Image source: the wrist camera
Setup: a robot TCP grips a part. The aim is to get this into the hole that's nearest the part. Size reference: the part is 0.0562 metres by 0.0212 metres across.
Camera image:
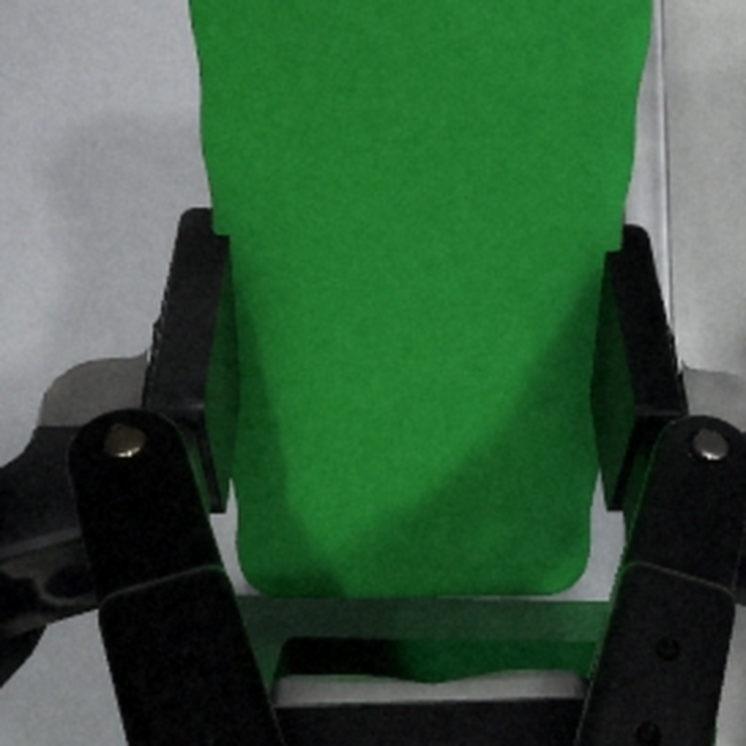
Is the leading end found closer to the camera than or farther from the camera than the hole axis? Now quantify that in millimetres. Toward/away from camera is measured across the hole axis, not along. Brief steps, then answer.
Leading end at (417, 561), hole at (446, 670)
Gap along the axis ≈ 17.3 mm
Pushed straight in, it lands at (413, 652)
Its miss has a component of 17.3 px farther from the camera
Scale that way ≈ 2.82 px/mm
Offset = 17.3 / 2.82 = 6.1 mm
So: 6.1 mm farther

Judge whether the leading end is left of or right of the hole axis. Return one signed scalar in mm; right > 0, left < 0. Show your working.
Leading end at (417, 561), hole at (446, 670)
Gap along the axis ≈ 17.3 mm
Pushed straight in, it lands at (413, 652)
Its miss has a component of 34.2 px left
Scale that way ≈ 5.8 px/mm
Offset = 34.2 / 5.8 = 5.9 mm
So: -5.9

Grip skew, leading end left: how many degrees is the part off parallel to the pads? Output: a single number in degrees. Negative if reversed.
0

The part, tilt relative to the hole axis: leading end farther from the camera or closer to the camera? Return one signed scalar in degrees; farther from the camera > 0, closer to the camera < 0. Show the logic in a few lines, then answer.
If it were straight, the part would be seen about 66° from end-on
It's seen about 52° from end-on
Its back end leans 66 - 52 = 14° closer to the camera, so its leading end points farther from the camera
So: +14

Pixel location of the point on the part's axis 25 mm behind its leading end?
(418, 437)

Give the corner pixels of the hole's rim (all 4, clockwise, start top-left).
(283, 637), (601, 641), (623, 706), (265, 704)

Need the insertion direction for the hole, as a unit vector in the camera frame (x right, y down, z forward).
[-0.08, 0.95, 0.29]

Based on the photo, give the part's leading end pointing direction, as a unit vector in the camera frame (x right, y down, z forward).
[-0.08, 0.85, 0.52]

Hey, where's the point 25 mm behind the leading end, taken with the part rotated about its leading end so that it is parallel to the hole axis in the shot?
(422, 421)
